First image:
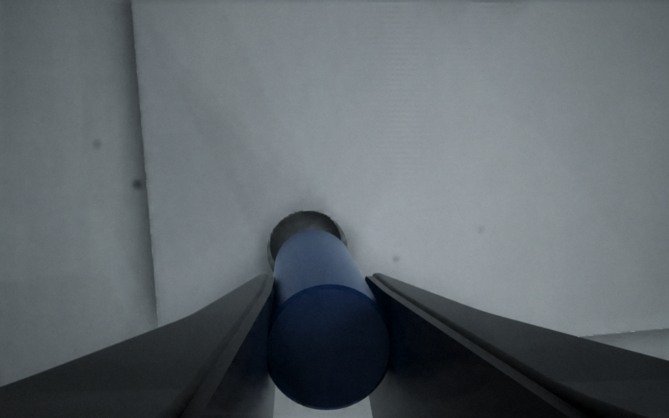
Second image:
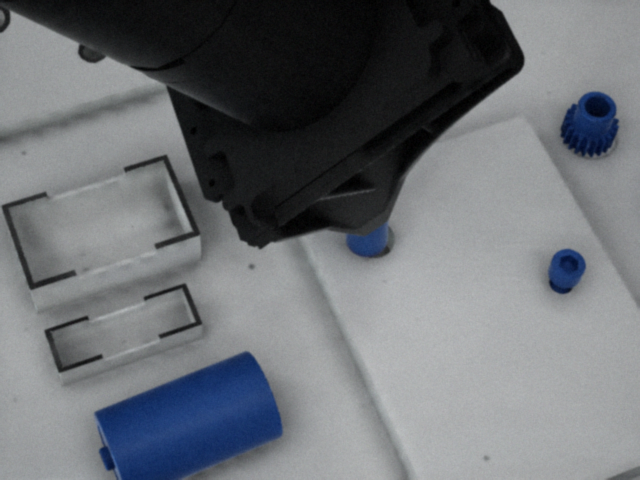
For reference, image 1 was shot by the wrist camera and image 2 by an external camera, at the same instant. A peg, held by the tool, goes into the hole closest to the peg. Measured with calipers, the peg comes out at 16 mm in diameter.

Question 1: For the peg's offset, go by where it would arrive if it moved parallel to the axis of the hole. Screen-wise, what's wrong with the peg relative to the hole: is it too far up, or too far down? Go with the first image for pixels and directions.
It's too far down on the screen.
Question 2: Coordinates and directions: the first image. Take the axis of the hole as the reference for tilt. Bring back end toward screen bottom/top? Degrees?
Toward screen top, 4°
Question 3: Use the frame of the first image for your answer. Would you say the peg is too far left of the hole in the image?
No
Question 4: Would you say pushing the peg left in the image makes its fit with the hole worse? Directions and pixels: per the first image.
No
